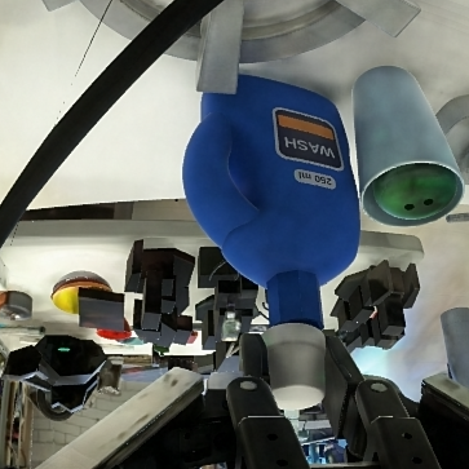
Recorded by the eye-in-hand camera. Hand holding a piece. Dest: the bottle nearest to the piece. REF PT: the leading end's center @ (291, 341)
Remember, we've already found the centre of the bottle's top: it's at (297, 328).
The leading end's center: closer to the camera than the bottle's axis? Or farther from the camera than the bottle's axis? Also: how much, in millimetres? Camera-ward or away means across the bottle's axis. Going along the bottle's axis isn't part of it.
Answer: farther, 4 mm
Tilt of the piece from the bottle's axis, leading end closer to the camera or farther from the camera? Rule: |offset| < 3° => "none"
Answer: farther
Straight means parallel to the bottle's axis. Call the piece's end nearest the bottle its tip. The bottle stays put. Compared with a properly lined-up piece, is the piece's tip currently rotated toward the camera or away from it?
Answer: The tip is rotated 12° away from the camera.
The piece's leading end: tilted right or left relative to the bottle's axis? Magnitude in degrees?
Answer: 0°
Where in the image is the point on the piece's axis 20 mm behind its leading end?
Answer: (294, 390)
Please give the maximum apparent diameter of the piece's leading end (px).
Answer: 69 px
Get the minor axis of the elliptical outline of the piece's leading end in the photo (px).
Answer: 36 px
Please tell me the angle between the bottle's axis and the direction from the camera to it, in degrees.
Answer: 69°
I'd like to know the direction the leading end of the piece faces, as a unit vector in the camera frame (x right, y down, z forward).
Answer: [0.02, -0.85, 0.53]
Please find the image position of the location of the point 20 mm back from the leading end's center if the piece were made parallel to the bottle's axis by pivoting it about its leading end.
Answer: (294, 394)
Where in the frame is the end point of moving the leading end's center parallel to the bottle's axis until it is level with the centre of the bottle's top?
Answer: (290, 333)
